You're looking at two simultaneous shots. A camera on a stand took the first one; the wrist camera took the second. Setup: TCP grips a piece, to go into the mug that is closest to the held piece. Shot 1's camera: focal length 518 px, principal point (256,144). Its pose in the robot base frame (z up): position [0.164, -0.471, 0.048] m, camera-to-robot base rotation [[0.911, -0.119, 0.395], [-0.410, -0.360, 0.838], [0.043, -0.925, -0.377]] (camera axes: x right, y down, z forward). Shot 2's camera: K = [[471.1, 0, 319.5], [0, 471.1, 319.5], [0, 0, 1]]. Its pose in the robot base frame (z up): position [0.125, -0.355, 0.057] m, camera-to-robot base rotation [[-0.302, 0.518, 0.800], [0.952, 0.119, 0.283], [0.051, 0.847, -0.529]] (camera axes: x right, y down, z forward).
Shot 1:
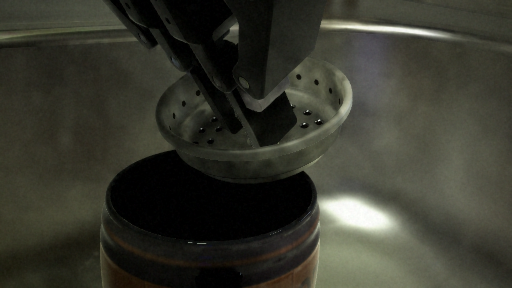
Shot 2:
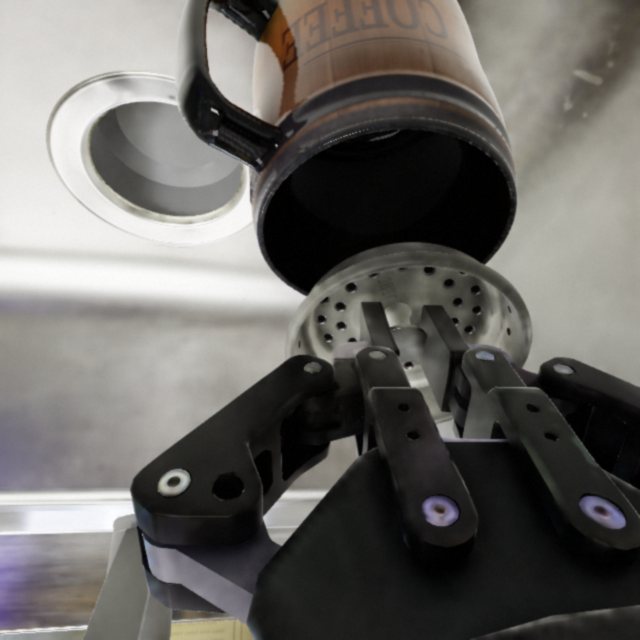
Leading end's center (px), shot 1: (258,140)
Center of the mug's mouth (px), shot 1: (213,185)
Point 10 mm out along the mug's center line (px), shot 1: (213,163)
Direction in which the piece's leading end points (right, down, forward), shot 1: [0.11, 0.81, 0.57]
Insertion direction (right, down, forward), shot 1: [-0.04, 0.93, 0.38]
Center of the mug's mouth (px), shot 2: (385,237)
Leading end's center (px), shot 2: (398,312)
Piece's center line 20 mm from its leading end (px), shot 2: (404,351)
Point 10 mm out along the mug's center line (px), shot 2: (389,260)
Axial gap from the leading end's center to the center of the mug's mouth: 10.2 mm
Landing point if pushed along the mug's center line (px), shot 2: (394,290)
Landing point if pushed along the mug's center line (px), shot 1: (257,161)
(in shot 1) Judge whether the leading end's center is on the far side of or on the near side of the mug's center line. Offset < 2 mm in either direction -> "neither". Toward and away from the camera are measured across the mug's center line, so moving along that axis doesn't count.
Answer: Far side
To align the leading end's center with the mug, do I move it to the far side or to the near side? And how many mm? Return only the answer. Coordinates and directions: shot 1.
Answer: Near side, 25.6 mm
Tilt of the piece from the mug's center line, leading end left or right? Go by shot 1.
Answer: Right
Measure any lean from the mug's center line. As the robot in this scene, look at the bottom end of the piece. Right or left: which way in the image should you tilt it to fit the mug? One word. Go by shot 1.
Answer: left
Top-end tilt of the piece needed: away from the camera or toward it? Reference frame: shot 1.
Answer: The top end needs tilting 13° away from the camera.
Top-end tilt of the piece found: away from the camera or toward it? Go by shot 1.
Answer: The top end is tilted 13° toward the camera.
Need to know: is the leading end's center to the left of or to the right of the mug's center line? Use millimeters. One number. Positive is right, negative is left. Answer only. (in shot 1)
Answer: 18.8
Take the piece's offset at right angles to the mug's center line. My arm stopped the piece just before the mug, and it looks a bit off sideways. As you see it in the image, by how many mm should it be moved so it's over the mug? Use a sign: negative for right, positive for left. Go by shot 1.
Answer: +18.8 mm
